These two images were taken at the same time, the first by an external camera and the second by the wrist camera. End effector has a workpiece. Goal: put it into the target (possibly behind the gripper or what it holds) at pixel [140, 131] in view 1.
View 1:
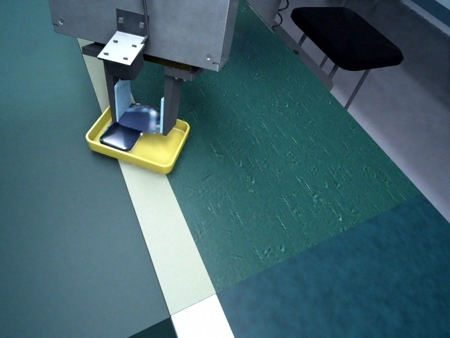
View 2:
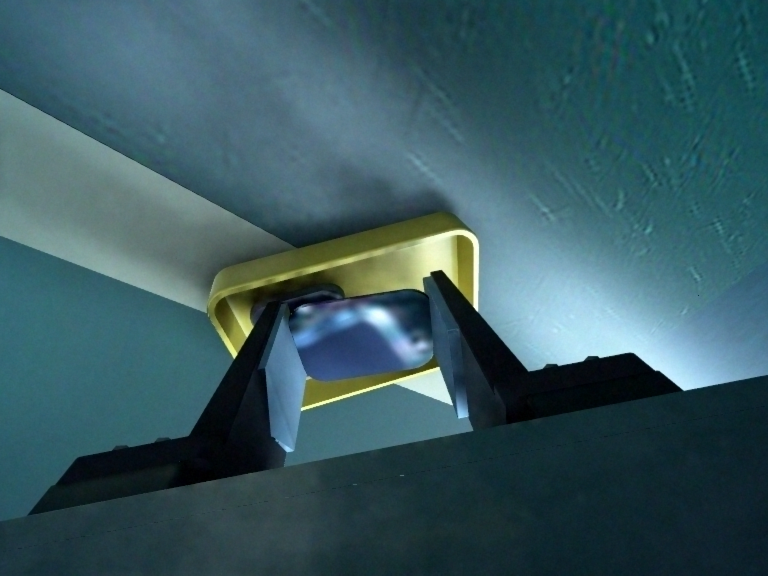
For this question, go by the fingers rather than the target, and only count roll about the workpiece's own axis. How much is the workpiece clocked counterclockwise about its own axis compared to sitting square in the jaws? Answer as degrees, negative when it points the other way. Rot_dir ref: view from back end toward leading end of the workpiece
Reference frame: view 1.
-2

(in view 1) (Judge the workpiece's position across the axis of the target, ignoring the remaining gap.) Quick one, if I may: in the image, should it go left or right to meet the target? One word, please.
left

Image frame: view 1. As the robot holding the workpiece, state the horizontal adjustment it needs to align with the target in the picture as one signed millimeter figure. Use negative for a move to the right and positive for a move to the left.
+4.2 mm

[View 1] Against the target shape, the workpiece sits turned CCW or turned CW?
CW

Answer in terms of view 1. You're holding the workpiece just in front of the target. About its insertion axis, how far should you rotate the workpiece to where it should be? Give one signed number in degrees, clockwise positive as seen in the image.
-2°

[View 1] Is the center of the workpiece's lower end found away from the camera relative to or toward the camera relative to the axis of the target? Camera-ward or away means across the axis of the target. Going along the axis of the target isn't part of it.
away

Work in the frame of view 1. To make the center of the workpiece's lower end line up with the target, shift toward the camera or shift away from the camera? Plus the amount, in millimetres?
toward, 8.1 mm

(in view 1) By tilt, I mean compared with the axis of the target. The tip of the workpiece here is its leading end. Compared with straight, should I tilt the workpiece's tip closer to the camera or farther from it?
Farther from the camera.

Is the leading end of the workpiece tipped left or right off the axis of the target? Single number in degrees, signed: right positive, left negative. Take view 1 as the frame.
+7

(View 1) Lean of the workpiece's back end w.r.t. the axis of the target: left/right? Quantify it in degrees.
left, 7°
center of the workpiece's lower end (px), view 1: (144, 118)
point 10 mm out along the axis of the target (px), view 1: (140, 124)
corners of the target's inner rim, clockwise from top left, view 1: (116, 99), (189, 124), (168, 167), (84, 138)
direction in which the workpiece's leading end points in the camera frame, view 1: [-0.09, 0.62, 0.78]
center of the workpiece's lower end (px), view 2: (364, 336)
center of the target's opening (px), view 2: (362, 333)
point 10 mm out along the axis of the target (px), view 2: (368, 352)
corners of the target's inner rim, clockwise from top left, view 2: (205, 300), (473, 229), (473, 356), (274, 416)
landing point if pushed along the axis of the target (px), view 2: (359, 315)
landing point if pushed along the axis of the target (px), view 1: (144, 125)
